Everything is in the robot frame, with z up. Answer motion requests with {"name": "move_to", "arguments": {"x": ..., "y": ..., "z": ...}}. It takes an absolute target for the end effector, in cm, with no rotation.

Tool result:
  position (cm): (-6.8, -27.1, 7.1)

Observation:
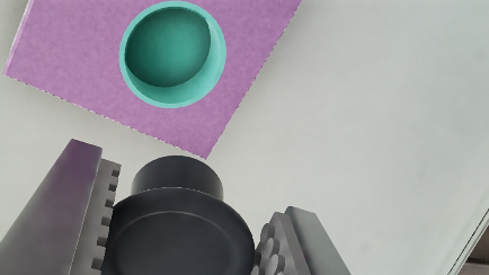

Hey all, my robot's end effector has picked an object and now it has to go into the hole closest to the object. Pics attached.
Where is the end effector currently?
(-6.8, -27.1, 7.1)
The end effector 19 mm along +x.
{"name": "move_to", "arguments": {"x": -4.9, "y": -27.1, "z": 7.1}}
